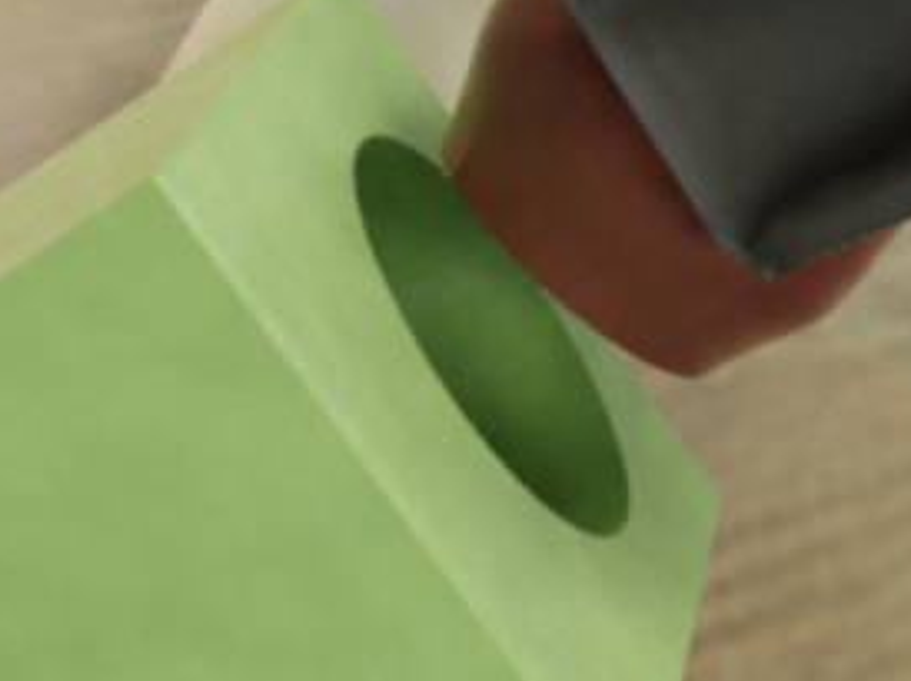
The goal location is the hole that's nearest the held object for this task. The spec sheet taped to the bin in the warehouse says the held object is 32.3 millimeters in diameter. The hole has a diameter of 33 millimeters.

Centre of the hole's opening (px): [495, 335]
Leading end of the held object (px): [578, 253]
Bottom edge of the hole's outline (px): [621, 531]
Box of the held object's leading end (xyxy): [435, 127, 716, 382]
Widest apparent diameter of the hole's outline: 468 px
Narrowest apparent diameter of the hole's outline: 134 px
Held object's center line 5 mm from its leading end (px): [624, 202]
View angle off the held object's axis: 75 degrees
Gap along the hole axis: 7.3 mm
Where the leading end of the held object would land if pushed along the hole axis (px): [495, 307]
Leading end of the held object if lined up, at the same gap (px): [580, 281]
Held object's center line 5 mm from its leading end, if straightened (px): [636, 216]
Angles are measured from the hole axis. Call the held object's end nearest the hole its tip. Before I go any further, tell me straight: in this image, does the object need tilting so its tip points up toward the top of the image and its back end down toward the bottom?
Yes
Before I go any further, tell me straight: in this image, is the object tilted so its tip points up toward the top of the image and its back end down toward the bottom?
No
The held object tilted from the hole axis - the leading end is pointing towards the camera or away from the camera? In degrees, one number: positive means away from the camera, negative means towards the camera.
1
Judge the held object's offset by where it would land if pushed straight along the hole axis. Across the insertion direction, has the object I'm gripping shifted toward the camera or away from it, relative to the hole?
It has shifted away from the camera.
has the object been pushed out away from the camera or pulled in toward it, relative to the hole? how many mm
pushed out away from the camera, 3.6 mm
